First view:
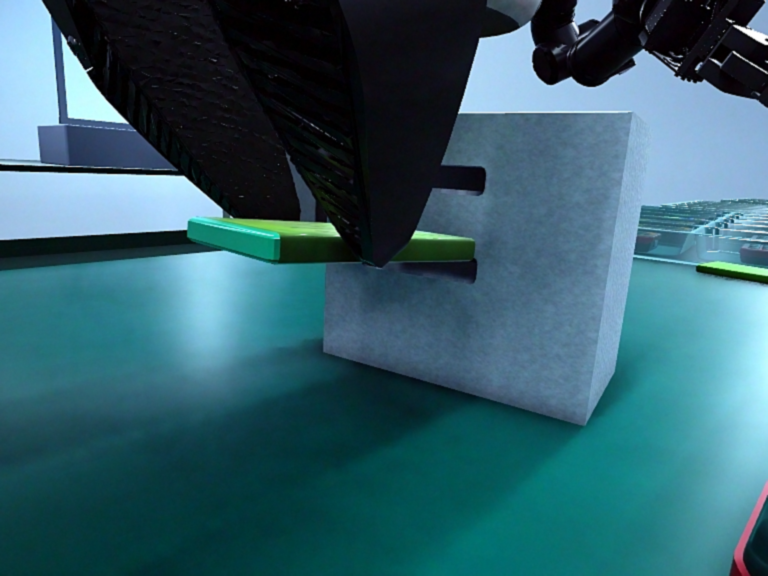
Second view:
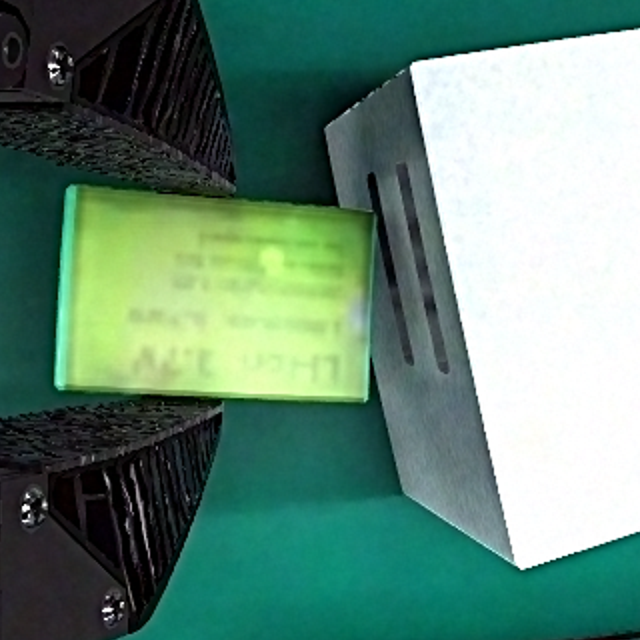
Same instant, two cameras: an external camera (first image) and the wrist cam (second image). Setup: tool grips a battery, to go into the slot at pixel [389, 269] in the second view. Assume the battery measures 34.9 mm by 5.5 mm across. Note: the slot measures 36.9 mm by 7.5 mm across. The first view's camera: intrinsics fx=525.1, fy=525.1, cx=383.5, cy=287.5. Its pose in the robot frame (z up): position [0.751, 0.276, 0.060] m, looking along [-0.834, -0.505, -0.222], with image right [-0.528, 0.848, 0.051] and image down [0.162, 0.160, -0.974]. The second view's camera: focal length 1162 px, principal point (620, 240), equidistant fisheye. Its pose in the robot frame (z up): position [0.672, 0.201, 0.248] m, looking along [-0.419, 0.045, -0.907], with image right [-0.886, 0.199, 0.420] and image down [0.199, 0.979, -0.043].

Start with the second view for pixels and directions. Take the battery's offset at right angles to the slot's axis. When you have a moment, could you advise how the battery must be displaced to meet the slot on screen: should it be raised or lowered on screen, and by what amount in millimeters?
Raised, 6.0 mm
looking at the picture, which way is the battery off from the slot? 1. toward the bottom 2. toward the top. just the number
1
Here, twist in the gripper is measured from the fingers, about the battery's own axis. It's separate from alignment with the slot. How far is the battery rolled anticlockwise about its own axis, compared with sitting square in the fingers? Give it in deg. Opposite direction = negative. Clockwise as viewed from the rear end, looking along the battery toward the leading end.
1
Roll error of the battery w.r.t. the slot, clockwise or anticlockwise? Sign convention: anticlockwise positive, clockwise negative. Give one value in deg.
1
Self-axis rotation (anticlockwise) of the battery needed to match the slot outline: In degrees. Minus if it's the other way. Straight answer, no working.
-1
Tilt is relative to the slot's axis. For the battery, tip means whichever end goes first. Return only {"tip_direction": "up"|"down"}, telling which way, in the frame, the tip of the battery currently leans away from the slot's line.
{"tip_direction": "down"}
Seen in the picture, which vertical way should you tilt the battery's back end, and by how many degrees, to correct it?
Down, 15°
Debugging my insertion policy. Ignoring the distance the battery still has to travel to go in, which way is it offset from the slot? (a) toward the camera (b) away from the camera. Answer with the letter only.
a
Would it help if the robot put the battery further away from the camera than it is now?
Yes
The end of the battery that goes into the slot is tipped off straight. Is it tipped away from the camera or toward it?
away
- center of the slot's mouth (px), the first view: (415, 262)
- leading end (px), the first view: (423, 241)
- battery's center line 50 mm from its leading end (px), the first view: (251, 238)
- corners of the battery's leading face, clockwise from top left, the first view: (380, 225), (478, 239), (475, 262), (378, 244)
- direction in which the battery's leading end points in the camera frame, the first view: [0.73, -0.05, 0.68]
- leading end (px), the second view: (369, 307)
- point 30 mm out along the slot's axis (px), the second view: (235, 303)
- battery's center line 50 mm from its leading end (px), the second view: (93, 289)
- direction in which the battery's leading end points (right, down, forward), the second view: [0.88, 0.08, 0.48]
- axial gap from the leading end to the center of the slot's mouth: 6.8 mm
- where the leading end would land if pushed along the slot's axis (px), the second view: (405, 299)
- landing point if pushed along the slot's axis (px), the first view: (435, 239)
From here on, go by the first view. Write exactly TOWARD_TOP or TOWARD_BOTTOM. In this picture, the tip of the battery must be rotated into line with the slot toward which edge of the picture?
TOWARD_TOP
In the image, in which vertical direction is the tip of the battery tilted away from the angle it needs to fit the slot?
Down
